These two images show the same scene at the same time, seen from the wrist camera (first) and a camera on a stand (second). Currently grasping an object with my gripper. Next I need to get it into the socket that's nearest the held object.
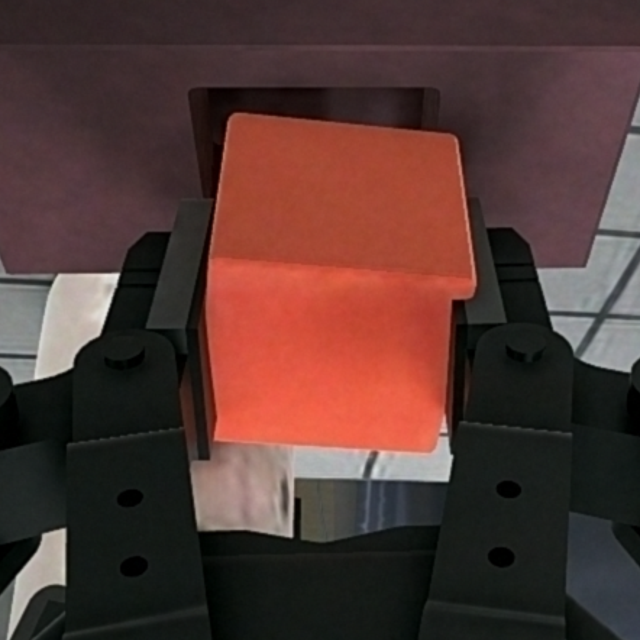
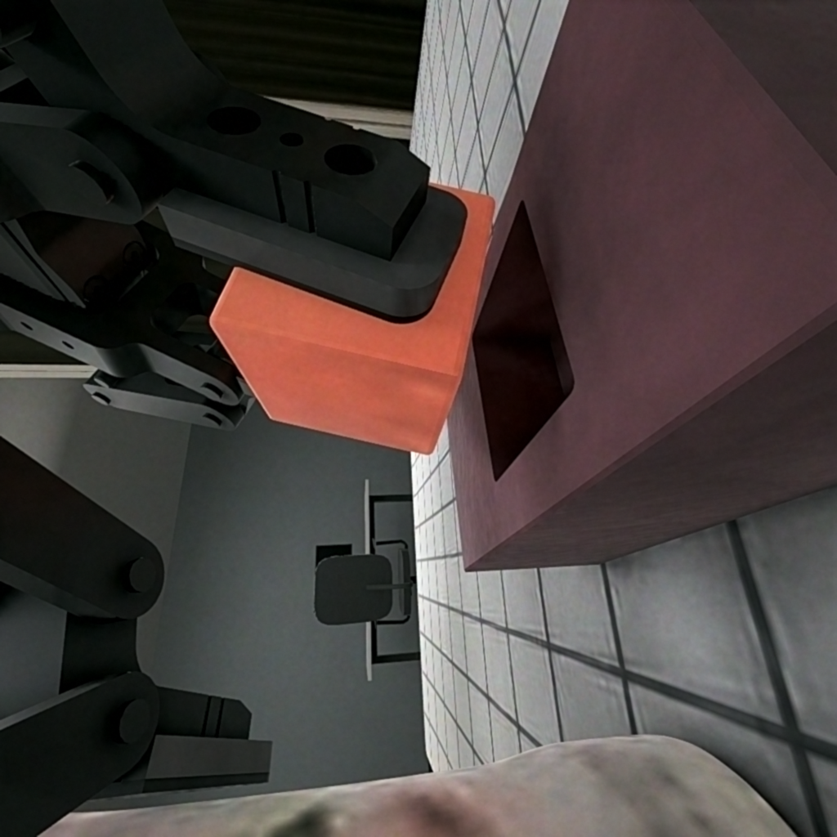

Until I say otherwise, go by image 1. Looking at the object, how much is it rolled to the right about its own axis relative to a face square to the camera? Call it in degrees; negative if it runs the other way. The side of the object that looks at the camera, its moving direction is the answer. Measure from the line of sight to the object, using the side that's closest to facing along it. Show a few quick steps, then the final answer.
Across its leading end, its midline runs from [223, 201] to [440, 220]
Square to the camera, that would run from [223, 209] to [441, 212]
So it's rolled about 6° to the right
Answer: 6
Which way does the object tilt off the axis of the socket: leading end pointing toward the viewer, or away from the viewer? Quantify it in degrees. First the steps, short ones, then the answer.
If it were straight, the object would be seen about 54° from end-on
It's seen about 38° from end-on
Its back end leans 54 - 38 = 16° toward the viewer, so its leading end points away from the viewer
Answer: 16° away
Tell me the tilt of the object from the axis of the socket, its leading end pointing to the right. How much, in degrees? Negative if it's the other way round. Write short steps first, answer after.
Leading end at [333, 211]
30 mm back along its center line: [331, 341]
If it were straight, that would be at [335, 375]
The difference has a component of 3.7 px to the left
At about 6.95 px/mm, that's 3.7 / 6.95 = 0.5 mm
Its back end leans asin(0.5 / 30) = 1° that way, so its leading end points to the right
Answer: 1
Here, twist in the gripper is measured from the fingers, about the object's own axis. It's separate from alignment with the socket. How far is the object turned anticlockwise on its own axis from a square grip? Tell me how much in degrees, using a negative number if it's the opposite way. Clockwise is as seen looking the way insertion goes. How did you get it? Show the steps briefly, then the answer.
Across its leading end, its midline runs from [223, 201] to [440, 220]
Square in the fingers, that would run from [223, 212] to [441, 209]
So it's rolled about 7° clockwise
Answer: -7
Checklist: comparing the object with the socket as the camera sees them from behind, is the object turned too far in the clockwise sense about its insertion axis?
Yes
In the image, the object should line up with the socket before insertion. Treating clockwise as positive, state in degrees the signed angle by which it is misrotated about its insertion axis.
+6°
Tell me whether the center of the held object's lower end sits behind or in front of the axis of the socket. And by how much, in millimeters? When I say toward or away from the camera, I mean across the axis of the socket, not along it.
0.6 mm in front
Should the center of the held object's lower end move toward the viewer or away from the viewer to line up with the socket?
Away
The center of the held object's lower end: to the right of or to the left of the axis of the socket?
Right
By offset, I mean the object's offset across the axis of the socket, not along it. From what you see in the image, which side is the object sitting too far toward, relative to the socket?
The right
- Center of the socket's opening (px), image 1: [316, 167]
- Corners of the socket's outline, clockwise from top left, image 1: [186, 87], [441, 87], [425, 234], [208, 235]
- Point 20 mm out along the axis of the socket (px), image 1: [316, 266]
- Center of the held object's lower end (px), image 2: [461, 341]
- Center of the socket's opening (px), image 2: [507, 353]
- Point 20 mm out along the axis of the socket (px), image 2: [404, 352]
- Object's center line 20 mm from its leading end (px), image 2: [356, 317]
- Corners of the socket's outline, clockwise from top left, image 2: [522, 195], [576, 386], [494, 484], [471, 336]
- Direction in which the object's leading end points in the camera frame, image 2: [0.97, 0.22, 0.00]
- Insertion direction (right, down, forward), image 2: [0.99, -0.01, 0.14]
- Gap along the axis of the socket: 9.6 mm
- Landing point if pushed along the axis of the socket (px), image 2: [511, 342]
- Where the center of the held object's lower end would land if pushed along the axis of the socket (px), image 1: [332, 164]
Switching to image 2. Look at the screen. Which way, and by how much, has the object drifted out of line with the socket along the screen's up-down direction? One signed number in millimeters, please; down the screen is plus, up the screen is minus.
-2.1 mm
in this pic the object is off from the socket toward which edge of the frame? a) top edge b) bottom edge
a
